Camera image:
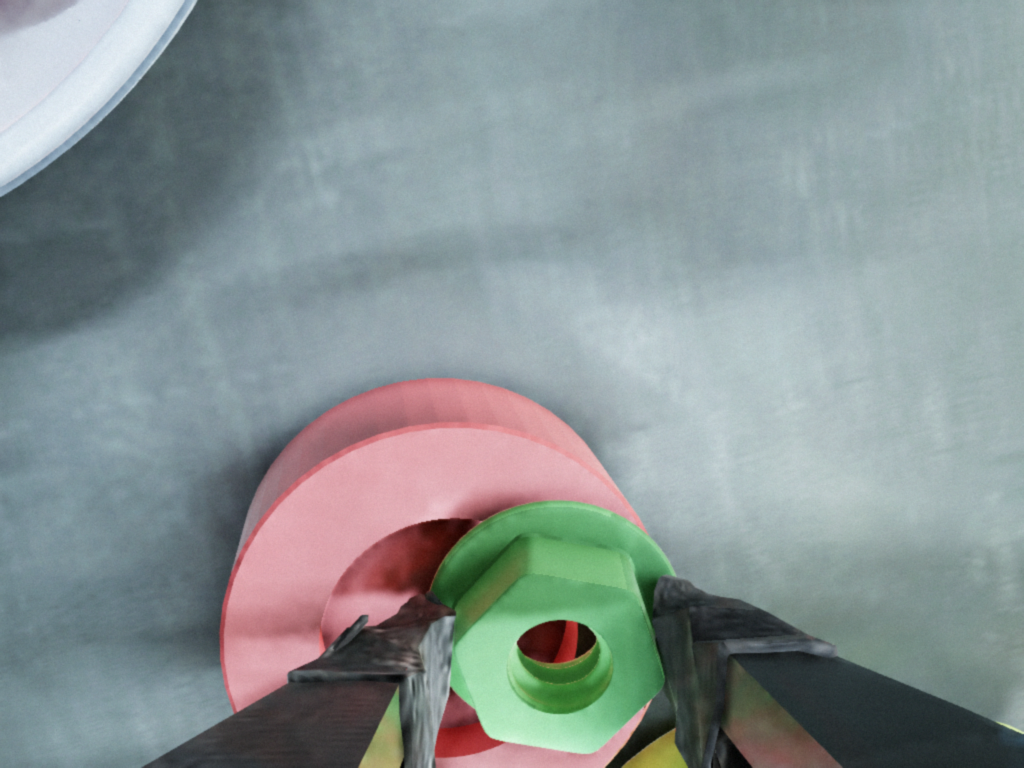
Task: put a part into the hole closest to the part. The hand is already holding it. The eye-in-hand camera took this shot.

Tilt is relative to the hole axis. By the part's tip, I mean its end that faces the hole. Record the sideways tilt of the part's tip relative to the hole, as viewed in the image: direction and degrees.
Right, 7°

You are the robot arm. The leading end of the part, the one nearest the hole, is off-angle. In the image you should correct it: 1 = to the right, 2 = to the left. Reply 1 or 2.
2

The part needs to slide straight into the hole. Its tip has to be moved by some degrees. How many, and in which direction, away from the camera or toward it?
2 degrees, away from the camera.

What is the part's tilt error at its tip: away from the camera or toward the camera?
The tip is off by 2° toward the camera.

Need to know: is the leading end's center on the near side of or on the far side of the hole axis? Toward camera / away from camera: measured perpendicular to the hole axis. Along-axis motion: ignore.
Near side

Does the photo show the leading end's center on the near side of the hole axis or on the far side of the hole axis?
Near side

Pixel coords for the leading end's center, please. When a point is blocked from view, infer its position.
(554, 615)

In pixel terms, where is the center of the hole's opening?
(450, 641)

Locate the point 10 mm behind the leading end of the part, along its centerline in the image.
(558, 654)

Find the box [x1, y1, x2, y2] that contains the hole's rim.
[319, 518, 577, 757]

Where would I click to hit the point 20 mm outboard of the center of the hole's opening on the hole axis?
(463, 714)

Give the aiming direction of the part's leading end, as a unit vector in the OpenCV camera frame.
[-0.02, -0.30, 0.95]

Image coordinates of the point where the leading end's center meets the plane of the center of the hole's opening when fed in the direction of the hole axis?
(548, 600)

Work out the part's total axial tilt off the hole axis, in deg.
8
